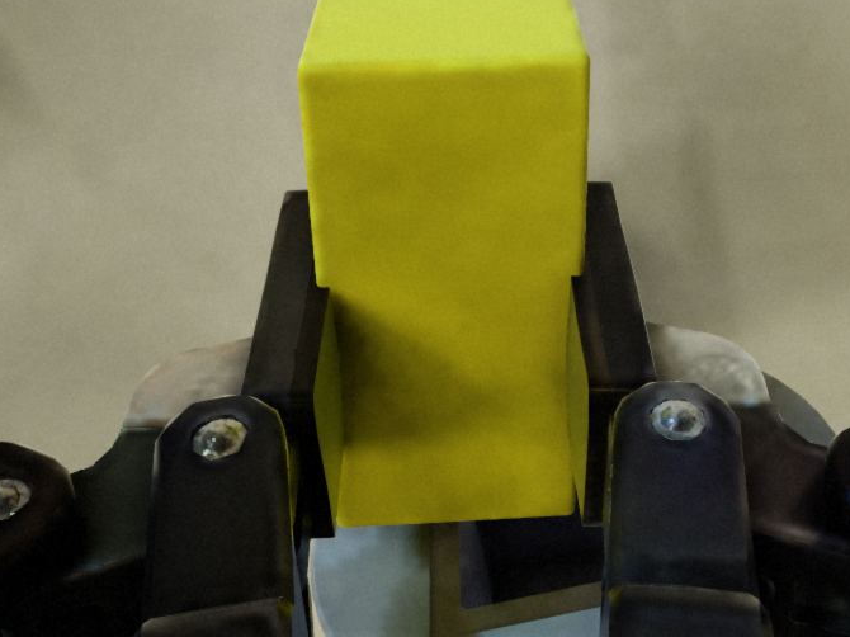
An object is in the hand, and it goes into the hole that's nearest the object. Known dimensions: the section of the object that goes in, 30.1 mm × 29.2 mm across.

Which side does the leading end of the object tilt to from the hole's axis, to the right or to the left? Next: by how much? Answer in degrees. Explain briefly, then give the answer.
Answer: Leading end at (455, 446)
50 mm back along its center line: (443, 101)
If it were straight, that would be at (363, 106)
The difference has a component of 78.4 px to the right
At about 8.72 px/mm, that's 78.4 / 8.72 = 9.0 mm
Its back end leans asin(9.0 / 50) = 10° that way, so its leading end points to the left
Answer: left, 10 deg
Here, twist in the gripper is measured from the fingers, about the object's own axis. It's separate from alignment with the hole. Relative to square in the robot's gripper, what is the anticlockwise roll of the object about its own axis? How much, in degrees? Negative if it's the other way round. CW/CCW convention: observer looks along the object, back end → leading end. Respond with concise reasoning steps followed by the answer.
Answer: Across its leading end, its midline runs from (343, 452) to (566, 440)
Square in the fingers, that would run from (343, 451) to (566, 442)
So it's rolled about 1° anticlockwise
Answer: 1
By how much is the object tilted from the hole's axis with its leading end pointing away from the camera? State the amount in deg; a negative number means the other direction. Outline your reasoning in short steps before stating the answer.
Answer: If it were straight, the object would be seen about 52° from end-on
It's seen about 50° from end-on
Its back end leans 52 - 50 = 2° nearer to the camera, so its leading end points further from the camera
Answer: 2
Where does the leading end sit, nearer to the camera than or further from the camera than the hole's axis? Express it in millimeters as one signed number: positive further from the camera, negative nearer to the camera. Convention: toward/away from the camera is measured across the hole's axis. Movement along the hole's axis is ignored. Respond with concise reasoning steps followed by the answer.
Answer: Leading end at (455, 446), hole at (574, 496)
Gap along the axis ≈ 5.5 mm
Pushed straight in, it lands at (464, 478)
Its miss has a component of 44.7 px further from the camera
Scale that way ≈ 5.08 px/mm
Offset = 44.7 / 5.08 = 8.8 mm
Answer: 8.8
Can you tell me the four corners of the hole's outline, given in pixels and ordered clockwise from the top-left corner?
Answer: (452, 446), (667, 401), (720, 556), (462, 610)
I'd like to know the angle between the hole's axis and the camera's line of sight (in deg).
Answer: 49 deg
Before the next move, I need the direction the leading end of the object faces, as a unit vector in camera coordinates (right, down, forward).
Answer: [0.01, 0.90, 0.43]
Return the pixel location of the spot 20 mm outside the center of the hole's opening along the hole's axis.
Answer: (546, 369)
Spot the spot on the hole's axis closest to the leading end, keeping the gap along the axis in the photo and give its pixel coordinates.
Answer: (566, 462)
